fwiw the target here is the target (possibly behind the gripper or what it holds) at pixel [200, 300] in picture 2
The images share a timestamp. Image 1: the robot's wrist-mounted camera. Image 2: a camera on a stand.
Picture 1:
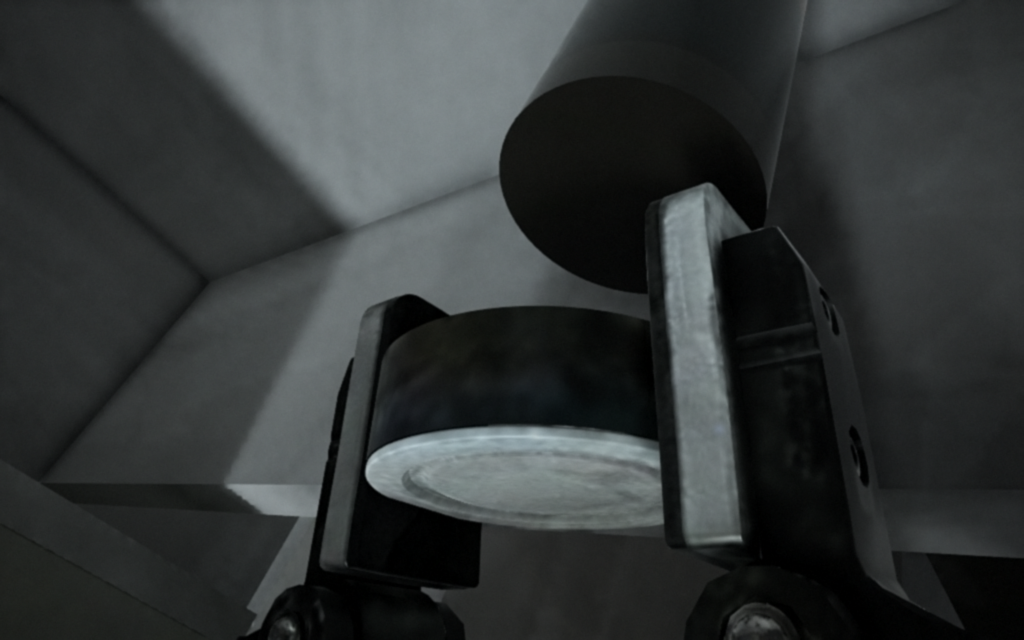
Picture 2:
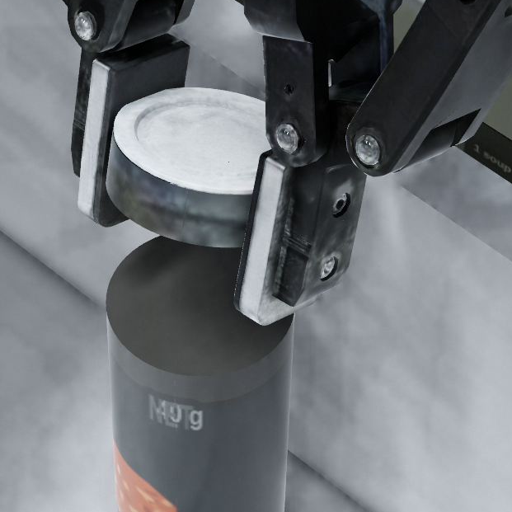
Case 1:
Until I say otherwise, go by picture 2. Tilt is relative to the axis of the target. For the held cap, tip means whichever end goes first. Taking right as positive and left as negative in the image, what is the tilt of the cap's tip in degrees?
-8°
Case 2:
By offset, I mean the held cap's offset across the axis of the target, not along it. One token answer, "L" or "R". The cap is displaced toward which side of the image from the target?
R
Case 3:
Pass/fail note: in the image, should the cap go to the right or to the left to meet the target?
To the left
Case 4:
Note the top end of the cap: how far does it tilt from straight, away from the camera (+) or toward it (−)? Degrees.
18°
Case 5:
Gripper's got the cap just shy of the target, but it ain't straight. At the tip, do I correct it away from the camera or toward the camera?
Away
